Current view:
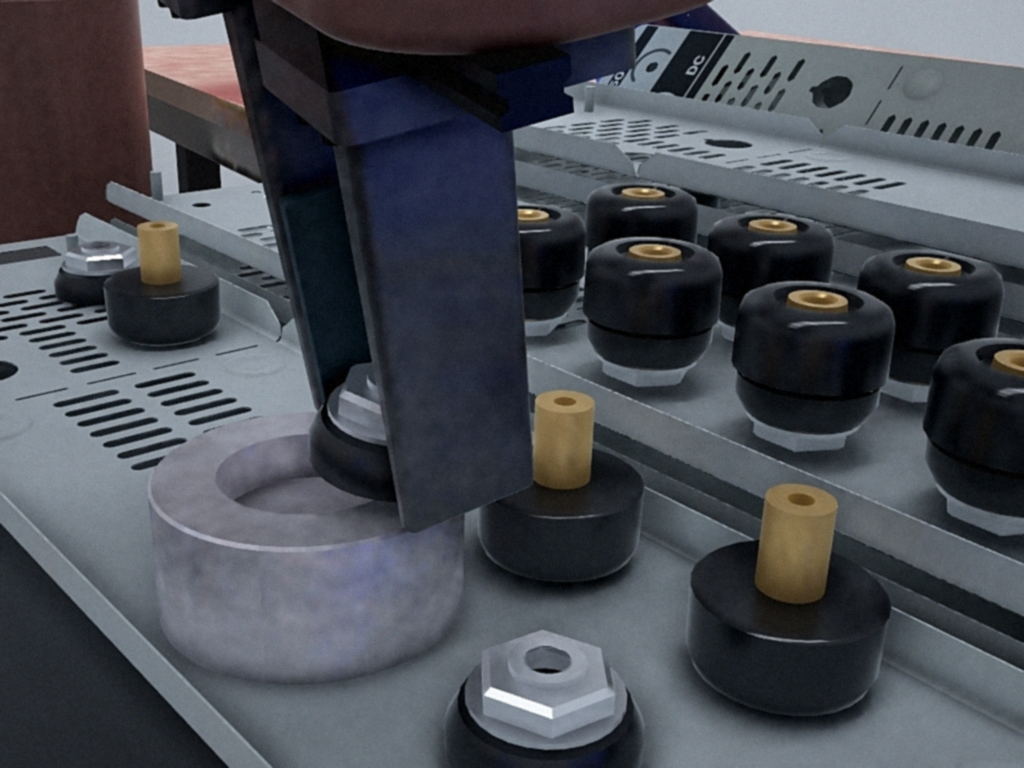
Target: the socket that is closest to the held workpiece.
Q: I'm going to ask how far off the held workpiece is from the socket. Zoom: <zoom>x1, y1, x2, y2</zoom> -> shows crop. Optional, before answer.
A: <zoom>40, 180, 580, 720</zoom>
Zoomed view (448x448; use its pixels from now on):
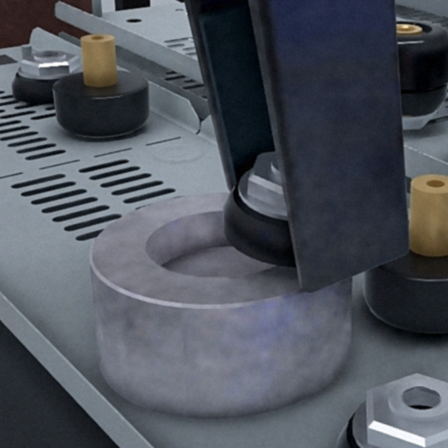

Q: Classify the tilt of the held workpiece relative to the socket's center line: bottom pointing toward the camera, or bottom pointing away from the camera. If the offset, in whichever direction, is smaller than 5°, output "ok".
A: Away

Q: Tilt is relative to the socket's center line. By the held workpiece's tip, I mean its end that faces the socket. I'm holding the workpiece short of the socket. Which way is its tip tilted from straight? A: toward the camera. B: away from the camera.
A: B

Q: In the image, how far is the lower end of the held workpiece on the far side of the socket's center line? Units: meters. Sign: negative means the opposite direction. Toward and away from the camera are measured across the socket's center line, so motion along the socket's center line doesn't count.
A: -0.0046

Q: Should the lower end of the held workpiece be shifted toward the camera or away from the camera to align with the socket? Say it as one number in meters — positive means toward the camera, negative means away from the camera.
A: -0.0046

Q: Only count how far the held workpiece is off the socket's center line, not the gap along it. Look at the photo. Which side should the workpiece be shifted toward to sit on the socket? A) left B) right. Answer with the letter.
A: A

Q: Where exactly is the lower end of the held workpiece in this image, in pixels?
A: [295, 227]

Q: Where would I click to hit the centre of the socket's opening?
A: [223, 241]

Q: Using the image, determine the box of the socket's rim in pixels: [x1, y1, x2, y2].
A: [145, 210, 299, 277]

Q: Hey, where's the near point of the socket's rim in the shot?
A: [221, 277]

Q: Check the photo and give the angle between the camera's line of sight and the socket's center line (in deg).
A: 64°

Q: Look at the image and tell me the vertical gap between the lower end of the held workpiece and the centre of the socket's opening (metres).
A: 0.0049 m

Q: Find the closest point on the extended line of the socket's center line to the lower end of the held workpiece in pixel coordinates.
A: [222, 220]

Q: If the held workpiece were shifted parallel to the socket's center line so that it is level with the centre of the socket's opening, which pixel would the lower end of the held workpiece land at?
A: [295, 249]
